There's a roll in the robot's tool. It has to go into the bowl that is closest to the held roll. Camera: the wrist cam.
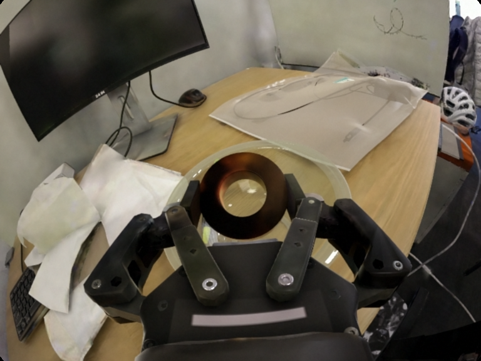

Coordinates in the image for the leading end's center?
(245, 199)
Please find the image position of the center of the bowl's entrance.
(251, 198)
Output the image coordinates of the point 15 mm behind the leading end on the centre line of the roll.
(242, 194)
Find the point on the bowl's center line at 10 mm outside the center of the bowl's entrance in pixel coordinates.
(249, 190)
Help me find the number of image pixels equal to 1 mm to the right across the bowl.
1.1
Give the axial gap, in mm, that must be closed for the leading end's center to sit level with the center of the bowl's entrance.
14.1 mm
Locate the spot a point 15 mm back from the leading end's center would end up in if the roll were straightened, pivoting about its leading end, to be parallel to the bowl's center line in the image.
(240, 187)
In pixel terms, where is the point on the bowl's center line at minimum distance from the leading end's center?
(248, 187)
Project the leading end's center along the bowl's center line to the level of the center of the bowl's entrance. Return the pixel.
(248, 210)
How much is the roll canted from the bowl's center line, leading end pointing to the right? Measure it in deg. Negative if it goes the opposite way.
0
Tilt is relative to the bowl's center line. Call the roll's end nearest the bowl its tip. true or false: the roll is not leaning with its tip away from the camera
false
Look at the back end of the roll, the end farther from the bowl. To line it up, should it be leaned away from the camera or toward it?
Away
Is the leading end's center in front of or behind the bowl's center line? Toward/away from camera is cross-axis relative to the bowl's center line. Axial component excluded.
in front
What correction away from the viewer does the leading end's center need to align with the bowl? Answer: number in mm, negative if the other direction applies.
+11.5
